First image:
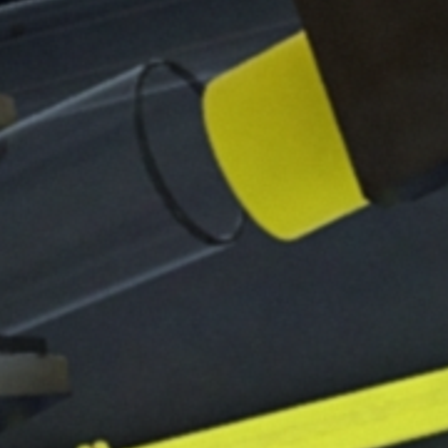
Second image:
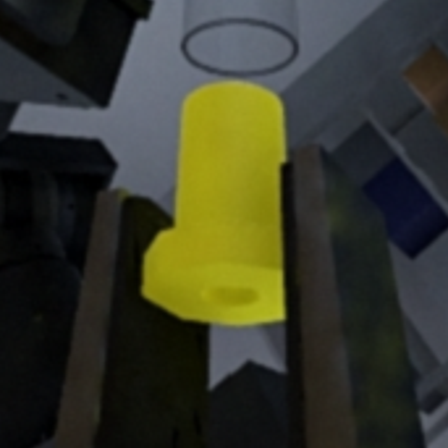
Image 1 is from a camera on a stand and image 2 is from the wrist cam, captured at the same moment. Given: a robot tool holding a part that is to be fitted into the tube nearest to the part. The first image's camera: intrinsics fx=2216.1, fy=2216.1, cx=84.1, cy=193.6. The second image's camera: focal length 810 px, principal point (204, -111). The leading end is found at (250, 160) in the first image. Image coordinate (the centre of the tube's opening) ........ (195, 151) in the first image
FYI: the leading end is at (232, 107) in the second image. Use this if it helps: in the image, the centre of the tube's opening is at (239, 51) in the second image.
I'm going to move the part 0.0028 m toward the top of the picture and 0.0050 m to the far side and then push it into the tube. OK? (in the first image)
Not yet. Swing the part's tail end 3 degrees toward the bottom of the picture and 5 degrees to the near side, pivoting on its leading end. Then make that move, and slide it straight in.

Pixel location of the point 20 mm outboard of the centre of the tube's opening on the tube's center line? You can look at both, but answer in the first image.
(381, 70)

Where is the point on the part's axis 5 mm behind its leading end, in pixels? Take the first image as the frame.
(297, 136)

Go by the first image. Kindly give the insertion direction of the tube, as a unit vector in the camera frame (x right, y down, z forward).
[-0.80, 0.35, 0.48]

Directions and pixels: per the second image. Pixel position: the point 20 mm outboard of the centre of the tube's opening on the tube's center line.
(238, 176)

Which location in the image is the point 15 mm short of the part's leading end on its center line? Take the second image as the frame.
(231, 199)

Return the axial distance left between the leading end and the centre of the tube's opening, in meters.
0.0070 m

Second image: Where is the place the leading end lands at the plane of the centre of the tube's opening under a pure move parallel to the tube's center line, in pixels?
(233, 67)

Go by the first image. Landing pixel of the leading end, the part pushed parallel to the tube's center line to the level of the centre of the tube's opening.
(186, 188)
